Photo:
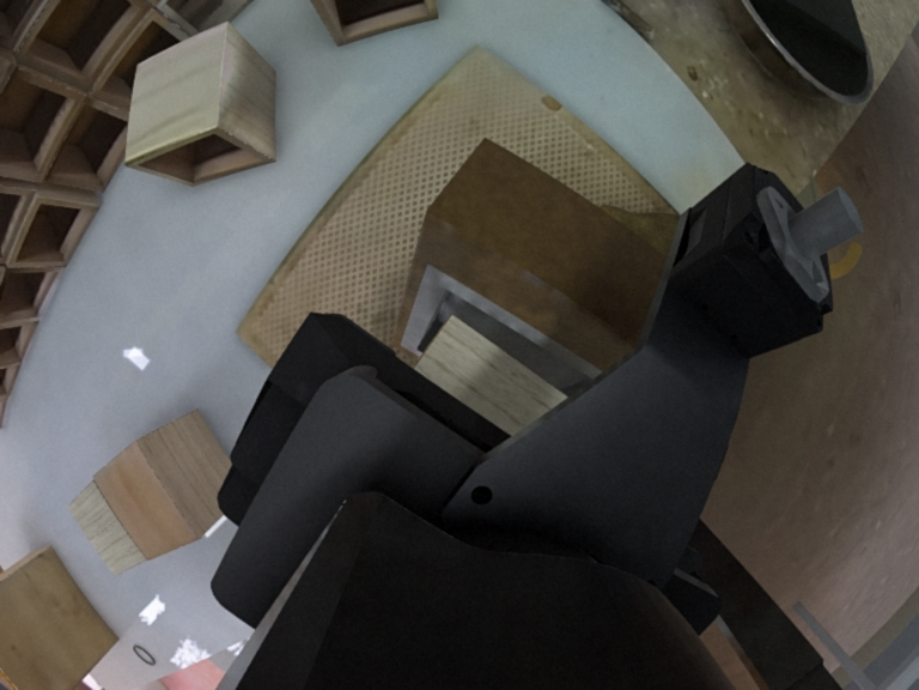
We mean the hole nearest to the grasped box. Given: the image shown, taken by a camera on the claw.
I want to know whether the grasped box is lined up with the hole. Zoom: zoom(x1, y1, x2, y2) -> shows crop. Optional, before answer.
zoom(290, 170, 690, 570)
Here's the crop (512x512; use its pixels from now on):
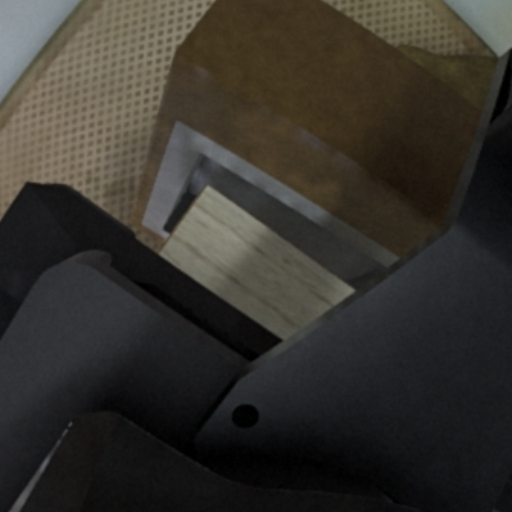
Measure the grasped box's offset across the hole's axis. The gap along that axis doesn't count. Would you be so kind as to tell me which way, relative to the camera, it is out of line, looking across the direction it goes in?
Away from the camera
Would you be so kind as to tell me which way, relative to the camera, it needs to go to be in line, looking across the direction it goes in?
Toward the camera
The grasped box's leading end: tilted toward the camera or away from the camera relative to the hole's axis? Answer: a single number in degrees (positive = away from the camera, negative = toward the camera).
4.9
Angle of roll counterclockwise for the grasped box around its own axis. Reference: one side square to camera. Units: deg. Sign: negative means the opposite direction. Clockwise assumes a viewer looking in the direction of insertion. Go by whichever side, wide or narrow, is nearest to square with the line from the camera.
-12.5
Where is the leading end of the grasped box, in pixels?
[270, 291]
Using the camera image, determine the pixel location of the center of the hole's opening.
[276, 258]
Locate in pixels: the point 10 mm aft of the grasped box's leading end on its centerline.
[257, 313]
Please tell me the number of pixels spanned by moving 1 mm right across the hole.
2.7
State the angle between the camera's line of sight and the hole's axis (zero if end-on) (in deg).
69.8
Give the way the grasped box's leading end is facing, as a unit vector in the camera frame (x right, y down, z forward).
[0.51, -0.75, 0.42]
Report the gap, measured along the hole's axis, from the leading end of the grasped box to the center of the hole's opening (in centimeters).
1.15
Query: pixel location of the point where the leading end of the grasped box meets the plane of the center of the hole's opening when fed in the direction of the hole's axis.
[283, 265]
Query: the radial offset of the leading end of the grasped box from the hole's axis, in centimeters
0.54
